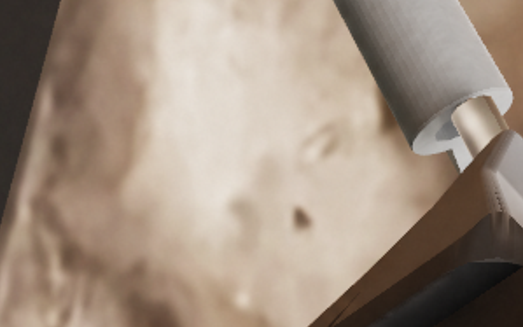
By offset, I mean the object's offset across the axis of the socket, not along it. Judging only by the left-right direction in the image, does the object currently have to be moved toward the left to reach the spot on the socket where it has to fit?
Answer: Yes
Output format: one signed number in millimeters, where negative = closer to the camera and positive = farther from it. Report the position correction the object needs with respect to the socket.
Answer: 12.6
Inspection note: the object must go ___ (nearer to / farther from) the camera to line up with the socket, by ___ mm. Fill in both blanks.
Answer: Farther from, 12.6 mm
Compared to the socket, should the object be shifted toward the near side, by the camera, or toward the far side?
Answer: Toward the far side, 12.6 mm.
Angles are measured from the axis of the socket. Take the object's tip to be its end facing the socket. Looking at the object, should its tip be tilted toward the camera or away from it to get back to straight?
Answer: toward
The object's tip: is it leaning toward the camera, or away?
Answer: away
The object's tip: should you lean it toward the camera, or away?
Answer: toward
